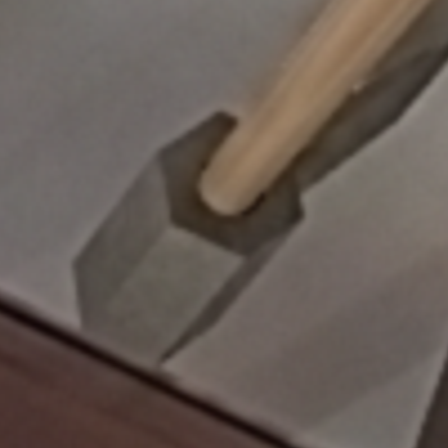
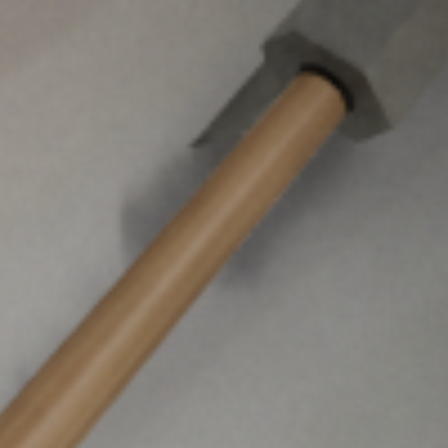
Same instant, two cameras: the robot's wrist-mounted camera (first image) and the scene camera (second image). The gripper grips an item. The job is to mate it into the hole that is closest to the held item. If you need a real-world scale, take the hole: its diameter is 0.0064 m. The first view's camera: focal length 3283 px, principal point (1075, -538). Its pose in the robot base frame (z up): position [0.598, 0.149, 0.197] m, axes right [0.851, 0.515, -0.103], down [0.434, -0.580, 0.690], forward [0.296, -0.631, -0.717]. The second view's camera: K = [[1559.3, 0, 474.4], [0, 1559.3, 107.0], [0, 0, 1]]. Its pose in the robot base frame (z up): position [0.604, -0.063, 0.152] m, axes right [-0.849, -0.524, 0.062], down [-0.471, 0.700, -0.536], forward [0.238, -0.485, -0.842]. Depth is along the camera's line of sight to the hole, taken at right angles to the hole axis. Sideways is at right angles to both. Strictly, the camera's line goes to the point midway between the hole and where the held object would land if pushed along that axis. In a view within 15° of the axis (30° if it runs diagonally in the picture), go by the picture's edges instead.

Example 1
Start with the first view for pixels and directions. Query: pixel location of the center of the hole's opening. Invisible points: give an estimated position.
(232, 183)
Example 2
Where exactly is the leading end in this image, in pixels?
(227, 187)
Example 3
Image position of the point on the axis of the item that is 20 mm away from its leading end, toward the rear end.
(298, 101)
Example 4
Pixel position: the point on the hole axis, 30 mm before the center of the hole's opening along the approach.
(351, 34)
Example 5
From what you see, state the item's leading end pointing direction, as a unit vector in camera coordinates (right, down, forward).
[-0.49, 0.54, 0.68]
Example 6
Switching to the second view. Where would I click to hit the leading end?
(323, 93)
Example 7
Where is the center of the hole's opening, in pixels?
(326, 88)
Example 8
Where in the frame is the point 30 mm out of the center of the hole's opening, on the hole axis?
(122, 336)
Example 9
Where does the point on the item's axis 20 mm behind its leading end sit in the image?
(191, 249)
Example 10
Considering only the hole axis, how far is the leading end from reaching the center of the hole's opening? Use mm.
1.4 mm
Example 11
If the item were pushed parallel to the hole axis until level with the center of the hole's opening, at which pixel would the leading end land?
(331, 83)
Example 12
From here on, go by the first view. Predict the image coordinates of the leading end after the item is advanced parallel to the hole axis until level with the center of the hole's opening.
(222, 193)
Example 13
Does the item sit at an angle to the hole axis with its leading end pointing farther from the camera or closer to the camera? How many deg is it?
4° farther
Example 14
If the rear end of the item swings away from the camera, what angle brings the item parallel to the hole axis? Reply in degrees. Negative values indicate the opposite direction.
+4
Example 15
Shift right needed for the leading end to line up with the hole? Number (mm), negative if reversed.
+0.1
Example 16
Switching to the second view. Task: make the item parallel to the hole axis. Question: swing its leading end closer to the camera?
Yes
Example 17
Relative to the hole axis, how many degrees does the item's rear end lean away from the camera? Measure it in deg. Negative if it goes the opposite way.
-4
